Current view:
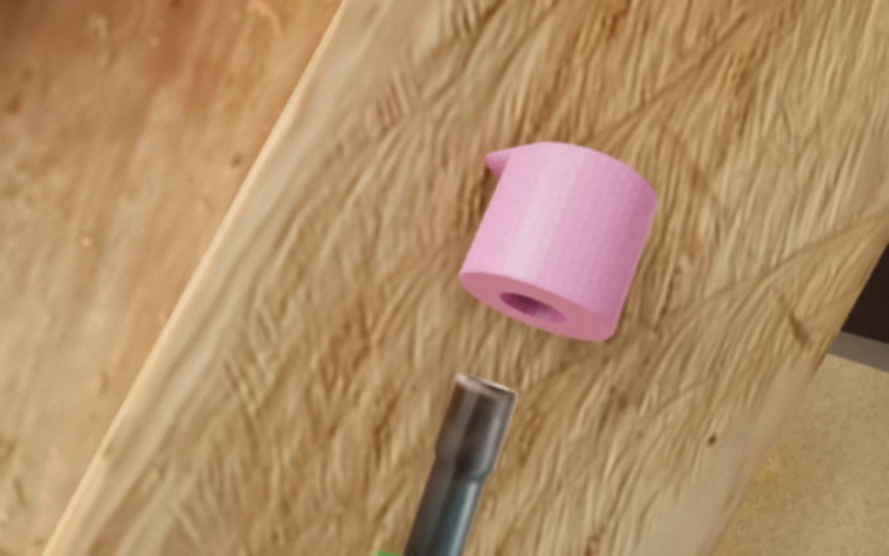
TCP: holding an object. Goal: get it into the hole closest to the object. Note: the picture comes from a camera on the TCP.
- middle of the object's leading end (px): [488, 382]
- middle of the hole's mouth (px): [532, 308]
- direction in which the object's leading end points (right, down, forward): [0.32, -0.94, 0.08]
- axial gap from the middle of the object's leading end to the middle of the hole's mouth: 18 mm
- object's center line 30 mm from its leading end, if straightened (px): [436, 515]
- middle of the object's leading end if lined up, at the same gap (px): [502, 384]

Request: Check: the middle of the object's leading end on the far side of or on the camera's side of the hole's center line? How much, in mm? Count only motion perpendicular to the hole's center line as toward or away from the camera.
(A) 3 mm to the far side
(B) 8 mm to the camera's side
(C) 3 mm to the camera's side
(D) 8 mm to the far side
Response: D

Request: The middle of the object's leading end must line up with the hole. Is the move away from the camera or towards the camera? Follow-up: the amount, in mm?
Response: towards, 8 mm

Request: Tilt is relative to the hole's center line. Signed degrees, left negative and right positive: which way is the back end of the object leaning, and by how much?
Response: +3°

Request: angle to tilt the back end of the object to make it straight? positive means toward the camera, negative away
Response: +10°
